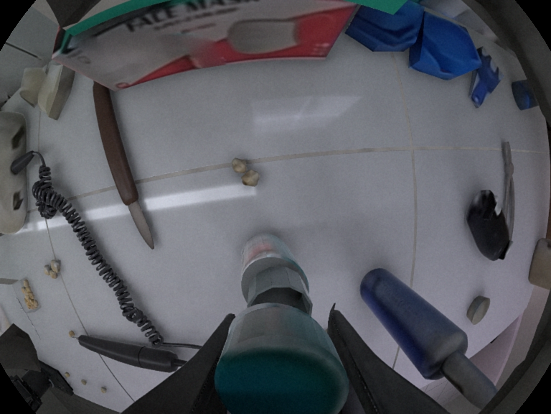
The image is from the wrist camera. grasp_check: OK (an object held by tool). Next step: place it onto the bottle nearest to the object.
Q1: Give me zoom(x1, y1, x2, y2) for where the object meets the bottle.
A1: zoom(190, 224, 380, 414)
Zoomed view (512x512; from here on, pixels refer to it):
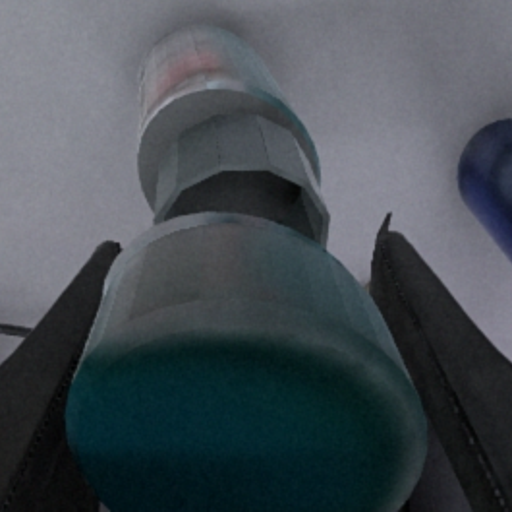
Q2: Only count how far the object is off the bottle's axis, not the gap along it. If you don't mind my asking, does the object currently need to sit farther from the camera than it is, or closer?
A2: farther
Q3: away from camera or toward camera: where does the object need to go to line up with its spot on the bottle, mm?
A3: away from camera, 0.9 mm
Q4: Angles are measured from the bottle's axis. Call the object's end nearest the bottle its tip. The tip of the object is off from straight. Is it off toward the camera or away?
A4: away
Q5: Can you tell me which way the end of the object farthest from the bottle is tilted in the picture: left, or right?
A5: Left
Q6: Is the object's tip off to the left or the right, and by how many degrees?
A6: The right, 6°
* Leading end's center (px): [240, 353]
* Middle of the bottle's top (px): [242, 238]
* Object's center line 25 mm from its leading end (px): [227, 487]
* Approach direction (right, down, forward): [-0.06, -0.14, 0.99]
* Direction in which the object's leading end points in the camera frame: [0.06, 0.06, 1.00]
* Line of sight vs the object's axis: 35 degrees
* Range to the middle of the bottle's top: 10.5 cm
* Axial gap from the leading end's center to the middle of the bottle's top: 28.1 mm
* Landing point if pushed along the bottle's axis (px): [227, 236]
